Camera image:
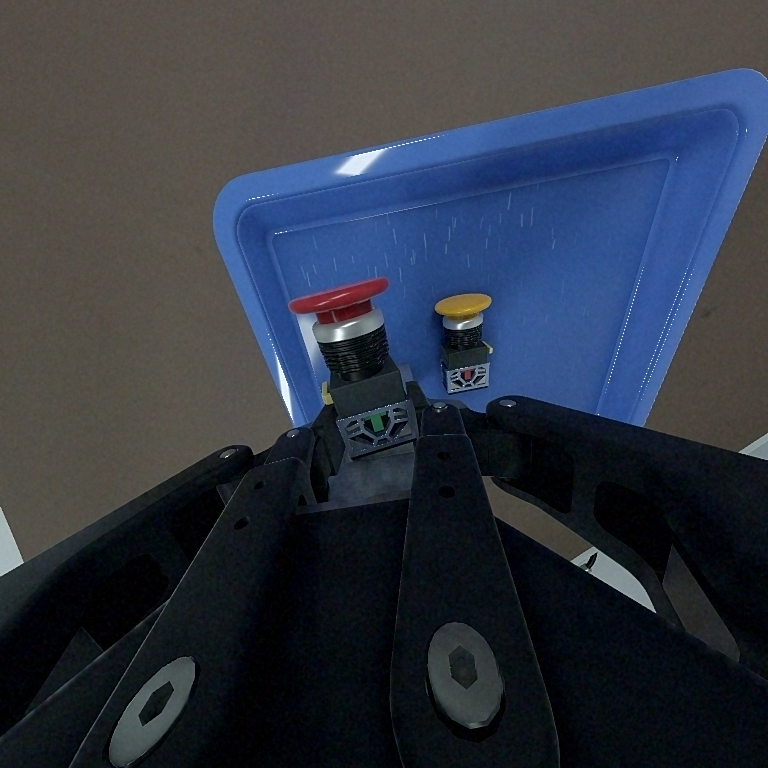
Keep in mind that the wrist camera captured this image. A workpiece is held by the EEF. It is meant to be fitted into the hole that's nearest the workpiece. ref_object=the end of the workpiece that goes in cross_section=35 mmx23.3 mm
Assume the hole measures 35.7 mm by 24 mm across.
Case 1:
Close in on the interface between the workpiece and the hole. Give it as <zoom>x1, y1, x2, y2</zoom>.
<zoom>270, 280, 520, 530</zoom>
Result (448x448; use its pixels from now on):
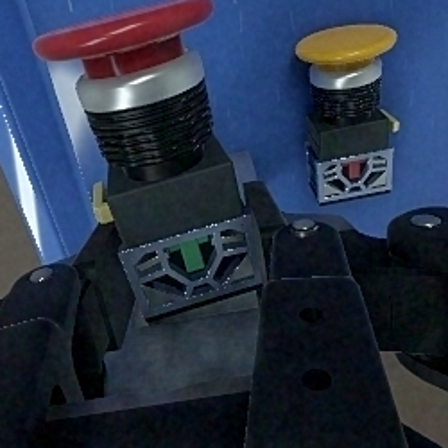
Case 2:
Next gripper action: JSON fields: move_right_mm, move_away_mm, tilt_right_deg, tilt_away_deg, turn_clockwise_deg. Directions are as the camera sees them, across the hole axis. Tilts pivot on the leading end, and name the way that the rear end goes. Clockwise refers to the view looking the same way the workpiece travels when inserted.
{"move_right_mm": -2.2, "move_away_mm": -1.6, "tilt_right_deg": 1, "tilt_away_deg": 1, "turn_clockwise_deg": 10}
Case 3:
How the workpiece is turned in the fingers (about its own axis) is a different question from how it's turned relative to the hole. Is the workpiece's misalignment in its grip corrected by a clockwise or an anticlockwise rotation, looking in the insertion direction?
Clockwise
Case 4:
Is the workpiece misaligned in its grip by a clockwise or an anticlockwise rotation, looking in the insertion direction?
Anticlockwise
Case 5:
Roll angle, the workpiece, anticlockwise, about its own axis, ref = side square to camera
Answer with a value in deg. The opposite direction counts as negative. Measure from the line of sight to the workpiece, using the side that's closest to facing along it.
-0.7
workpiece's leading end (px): x=200, y=282
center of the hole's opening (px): x=194, y=288
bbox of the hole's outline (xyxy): [131, 254, 258, 328]
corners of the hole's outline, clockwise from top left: x=142, y=273, x=249, y=254, x=258, y=307, x=131, y=328
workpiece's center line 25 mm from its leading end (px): x=180, y=213
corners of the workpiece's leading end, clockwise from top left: x=143, y=276, x=245, y=245, x=266, y=288, x=146, y=325
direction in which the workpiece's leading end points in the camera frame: [0.22, 0.86, 0.45]
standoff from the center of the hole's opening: 0.5 mm
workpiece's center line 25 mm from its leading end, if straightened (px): x=181, y=212
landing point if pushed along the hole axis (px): x=200, y=283
